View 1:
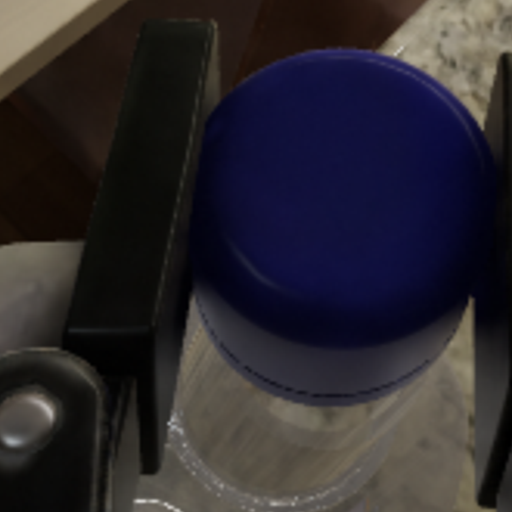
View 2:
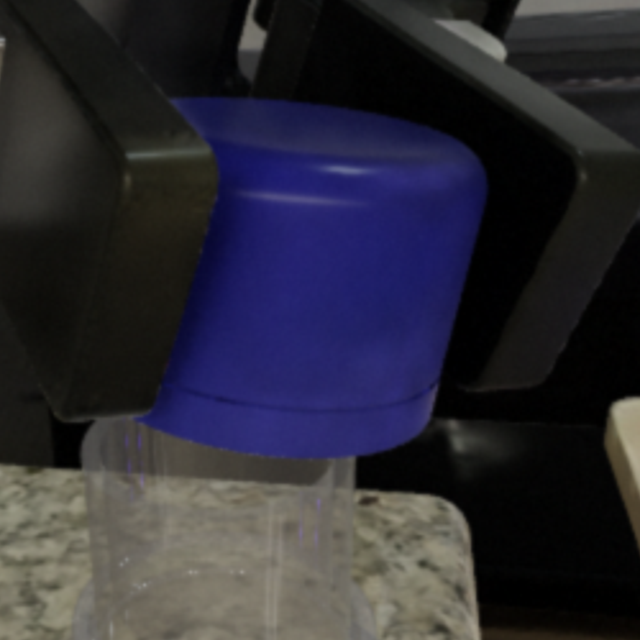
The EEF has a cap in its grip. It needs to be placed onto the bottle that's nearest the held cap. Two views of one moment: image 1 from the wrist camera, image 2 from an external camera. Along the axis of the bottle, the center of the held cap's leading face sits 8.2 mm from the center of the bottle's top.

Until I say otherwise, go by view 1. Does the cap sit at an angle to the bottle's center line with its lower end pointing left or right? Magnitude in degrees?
10° right

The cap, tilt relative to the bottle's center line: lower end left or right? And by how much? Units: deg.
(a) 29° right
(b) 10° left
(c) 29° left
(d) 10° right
d

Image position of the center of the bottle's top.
[324, 327]

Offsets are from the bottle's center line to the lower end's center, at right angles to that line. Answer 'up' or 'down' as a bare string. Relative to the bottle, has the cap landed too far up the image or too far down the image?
up

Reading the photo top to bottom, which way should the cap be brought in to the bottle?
Toward the bottom

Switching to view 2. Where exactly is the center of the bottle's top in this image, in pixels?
[215, 444]

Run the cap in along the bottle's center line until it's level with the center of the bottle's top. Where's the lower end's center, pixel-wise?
[250, 461]

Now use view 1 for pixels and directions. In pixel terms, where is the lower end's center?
[332, 263]

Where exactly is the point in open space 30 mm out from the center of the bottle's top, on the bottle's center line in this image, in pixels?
[398, 223]

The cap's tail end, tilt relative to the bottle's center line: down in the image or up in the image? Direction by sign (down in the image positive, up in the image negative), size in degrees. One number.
0

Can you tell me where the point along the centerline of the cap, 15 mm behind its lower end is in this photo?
[341, 205]

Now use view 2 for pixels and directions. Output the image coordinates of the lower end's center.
[250, 381]

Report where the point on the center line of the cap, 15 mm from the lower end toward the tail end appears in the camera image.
[279, 212]

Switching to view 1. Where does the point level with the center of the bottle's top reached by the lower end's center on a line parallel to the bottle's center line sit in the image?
[316, 289]
